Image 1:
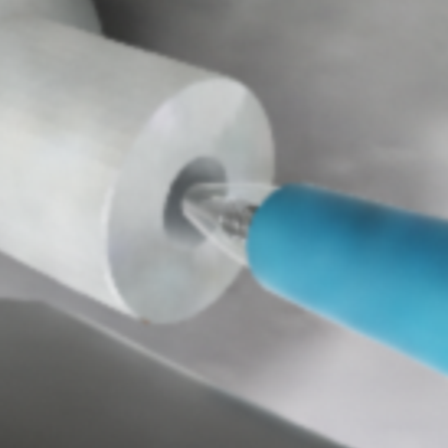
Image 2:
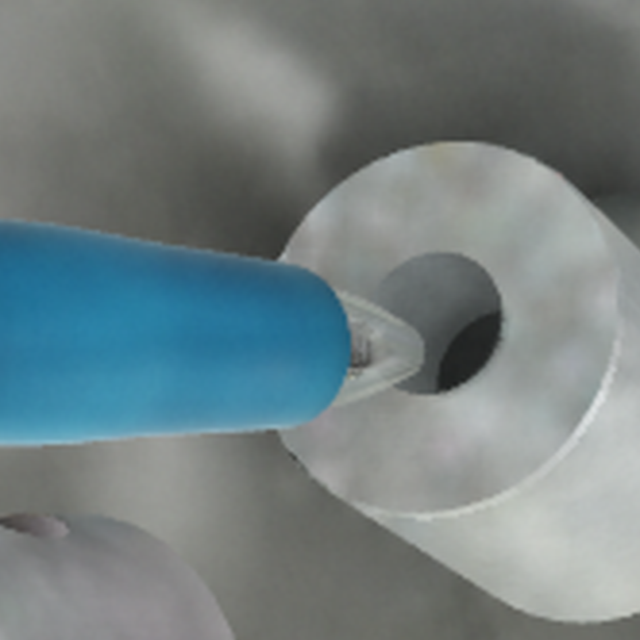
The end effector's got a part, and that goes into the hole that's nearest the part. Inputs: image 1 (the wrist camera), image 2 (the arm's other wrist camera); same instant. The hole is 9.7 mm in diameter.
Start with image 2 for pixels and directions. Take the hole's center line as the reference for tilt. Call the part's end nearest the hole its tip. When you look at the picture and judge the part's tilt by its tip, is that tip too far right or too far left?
The tip is too far right.
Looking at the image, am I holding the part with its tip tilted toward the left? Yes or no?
No
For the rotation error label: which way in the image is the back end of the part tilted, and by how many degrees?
Left, 8°
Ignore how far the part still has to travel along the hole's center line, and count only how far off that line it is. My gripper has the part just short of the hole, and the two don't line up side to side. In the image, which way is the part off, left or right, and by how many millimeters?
Left, 1.5 mm
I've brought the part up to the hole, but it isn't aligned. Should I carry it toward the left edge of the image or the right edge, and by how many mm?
The right edge, 1.5 mm
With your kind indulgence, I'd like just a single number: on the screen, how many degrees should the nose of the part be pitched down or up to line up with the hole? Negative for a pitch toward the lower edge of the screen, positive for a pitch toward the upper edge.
-15°
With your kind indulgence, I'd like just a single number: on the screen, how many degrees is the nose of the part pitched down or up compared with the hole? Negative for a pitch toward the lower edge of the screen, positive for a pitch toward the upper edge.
+15°
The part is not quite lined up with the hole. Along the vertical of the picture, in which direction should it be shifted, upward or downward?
Upward
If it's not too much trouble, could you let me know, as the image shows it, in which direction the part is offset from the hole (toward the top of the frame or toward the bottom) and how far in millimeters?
Toward the bottom of the frame, 2.3 mm
